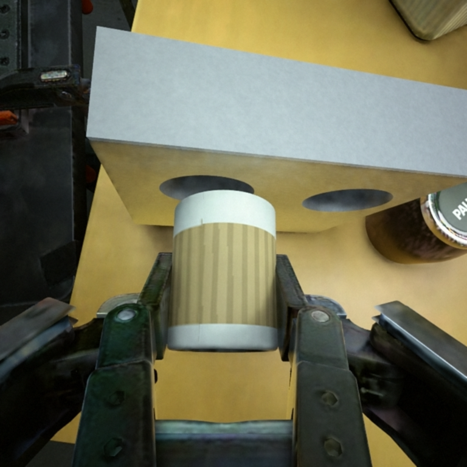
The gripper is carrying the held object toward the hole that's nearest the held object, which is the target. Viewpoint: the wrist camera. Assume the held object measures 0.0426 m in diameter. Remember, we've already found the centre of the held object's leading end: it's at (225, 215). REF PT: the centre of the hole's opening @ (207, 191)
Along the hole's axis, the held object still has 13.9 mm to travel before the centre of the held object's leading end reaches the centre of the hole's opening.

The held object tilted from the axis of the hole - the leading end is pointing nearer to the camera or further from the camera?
Further
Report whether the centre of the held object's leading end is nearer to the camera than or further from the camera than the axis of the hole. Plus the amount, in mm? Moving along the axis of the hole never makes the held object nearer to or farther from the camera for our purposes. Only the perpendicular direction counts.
11 mm nearer
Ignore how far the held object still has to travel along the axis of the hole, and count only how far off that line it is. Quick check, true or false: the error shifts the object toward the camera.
True
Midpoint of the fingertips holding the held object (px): (224, 272)
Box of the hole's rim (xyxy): [159, 175, 254, 203]
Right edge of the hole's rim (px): (253, 193)
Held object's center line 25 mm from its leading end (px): (224, 272)
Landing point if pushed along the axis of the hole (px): (225, 184)
